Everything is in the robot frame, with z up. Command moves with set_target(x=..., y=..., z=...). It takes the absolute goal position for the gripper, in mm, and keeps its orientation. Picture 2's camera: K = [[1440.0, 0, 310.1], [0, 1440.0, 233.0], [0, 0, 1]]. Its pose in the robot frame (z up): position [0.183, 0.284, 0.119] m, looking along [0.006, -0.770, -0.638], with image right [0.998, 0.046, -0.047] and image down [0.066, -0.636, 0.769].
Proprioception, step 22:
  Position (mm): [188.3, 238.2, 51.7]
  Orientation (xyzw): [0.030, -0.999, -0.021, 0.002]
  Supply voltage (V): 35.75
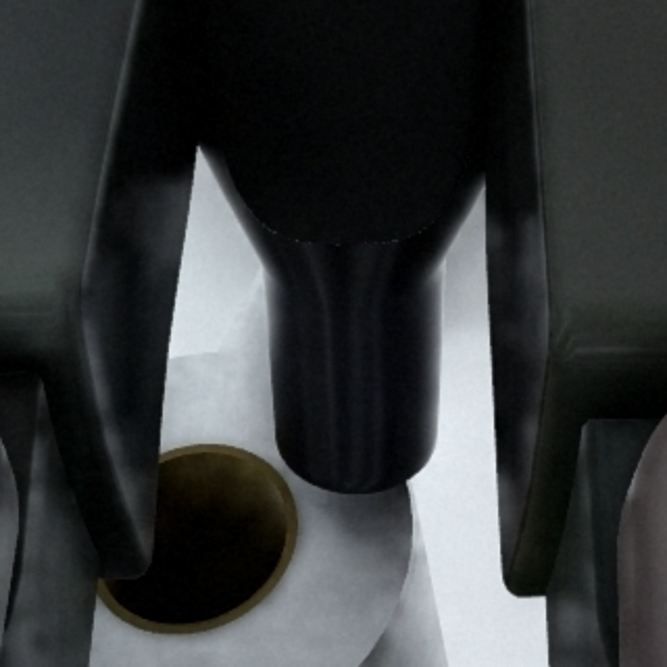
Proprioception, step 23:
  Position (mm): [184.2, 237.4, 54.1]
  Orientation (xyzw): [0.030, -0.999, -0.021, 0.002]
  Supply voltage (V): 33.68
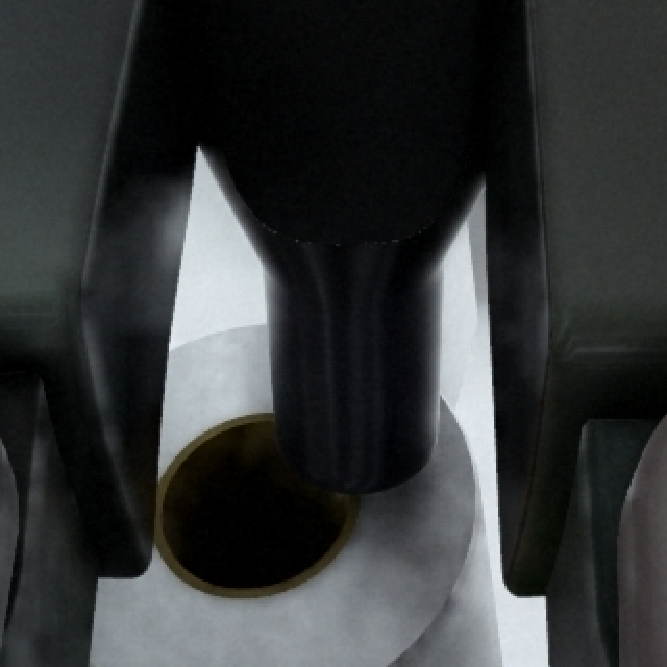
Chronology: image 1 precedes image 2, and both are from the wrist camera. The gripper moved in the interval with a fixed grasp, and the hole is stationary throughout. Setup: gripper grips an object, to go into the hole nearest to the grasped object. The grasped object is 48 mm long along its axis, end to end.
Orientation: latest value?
[0.030, -0.999, -0.021, 0.002]
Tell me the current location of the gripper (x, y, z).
[184.2, 237.4, 54.1]
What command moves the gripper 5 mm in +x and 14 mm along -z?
set_target(x=189.2, y=237.4, z=40.1)
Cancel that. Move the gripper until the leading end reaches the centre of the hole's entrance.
set_target(x=177.7, y=232.8, z=57.0)
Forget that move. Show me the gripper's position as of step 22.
[188.3, 238.2, 51.7]
